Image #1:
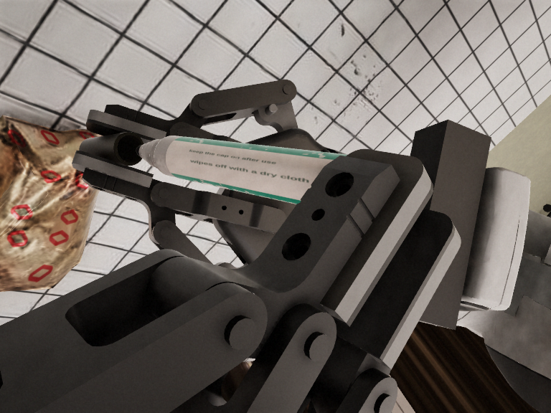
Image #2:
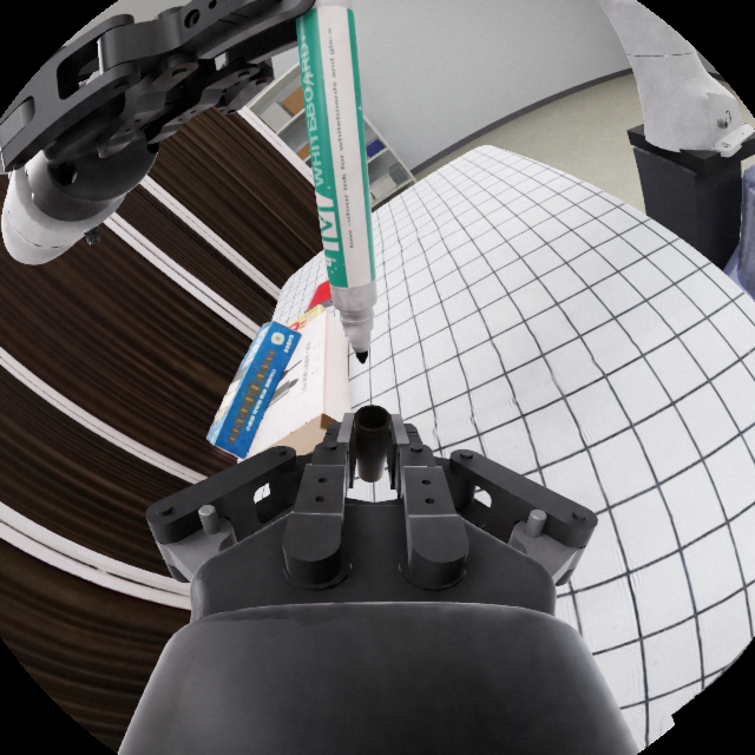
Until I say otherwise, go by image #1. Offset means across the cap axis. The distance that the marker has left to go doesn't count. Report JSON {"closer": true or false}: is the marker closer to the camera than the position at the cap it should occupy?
{"closer": true}
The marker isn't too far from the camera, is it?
No, it isn't.
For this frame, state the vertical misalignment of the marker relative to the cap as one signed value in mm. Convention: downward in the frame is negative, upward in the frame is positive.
-0.7 mm
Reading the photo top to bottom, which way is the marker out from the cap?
Toward the bottom
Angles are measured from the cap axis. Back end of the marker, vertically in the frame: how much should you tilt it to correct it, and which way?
6°, up
